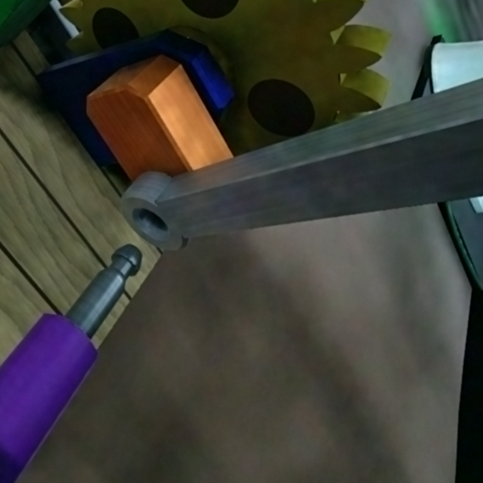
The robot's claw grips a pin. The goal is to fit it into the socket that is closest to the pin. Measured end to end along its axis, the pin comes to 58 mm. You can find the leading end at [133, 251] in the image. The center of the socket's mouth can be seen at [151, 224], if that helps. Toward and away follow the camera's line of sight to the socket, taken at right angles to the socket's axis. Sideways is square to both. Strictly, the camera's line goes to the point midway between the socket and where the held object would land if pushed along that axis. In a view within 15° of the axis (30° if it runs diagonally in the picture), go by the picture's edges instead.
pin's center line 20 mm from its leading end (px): [69, 338]
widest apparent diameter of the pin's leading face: 27 px
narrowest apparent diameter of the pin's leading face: 14 px
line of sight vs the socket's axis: 63°
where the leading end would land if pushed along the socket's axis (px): [139, 243]
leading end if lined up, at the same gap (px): [145, 231]

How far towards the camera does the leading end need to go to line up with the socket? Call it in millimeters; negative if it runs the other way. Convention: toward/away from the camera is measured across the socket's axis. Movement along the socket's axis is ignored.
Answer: 9.9

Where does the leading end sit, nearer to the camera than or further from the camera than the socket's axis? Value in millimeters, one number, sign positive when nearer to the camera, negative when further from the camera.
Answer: -9.9

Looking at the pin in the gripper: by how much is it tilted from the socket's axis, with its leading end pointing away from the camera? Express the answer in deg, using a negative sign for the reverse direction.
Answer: 7

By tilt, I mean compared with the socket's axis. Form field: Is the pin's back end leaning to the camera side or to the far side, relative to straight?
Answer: The back end leans 7° to the camera side.

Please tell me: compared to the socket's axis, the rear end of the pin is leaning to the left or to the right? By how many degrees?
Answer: 0°
